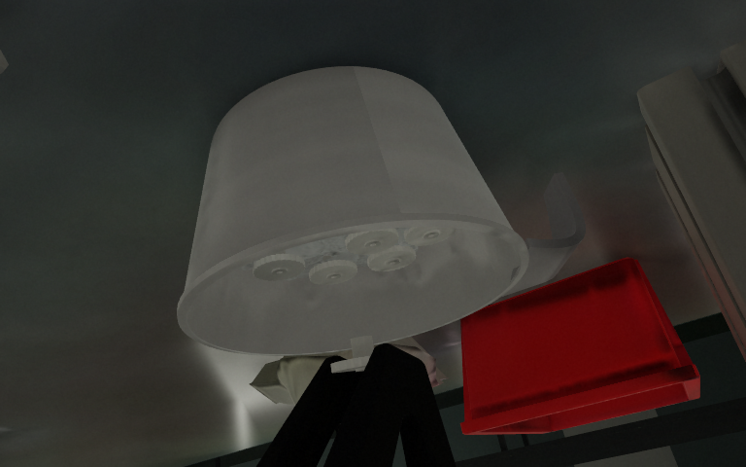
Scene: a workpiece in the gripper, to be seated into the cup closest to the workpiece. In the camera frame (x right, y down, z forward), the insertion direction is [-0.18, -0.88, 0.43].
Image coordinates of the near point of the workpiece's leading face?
[360, 336]
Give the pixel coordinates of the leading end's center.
[361, 337]
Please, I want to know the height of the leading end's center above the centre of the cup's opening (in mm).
12.7 mm
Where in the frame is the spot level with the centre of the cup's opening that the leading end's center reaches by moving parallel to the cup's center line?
[352, 288]
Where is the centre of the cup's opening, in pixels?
[359, 305]
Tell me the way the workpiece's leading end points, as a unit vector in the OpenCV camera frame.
[-0.15, -0.95, 0.28]
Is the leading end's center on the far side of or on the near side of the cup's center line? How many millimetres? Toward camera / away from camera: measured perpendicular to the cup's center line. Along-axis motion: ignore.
near side, 13.9 mm
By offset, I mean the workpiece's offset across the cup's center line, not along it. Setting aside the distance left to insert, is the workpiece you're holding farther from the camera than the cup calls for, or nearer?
Nearer
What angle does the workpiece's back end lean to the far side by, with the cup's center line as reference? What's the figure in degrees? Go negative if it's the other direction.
9
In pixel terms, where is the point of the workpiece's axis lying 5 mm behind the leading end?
[364, 358]
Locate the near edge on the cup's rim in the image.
[347, 234]
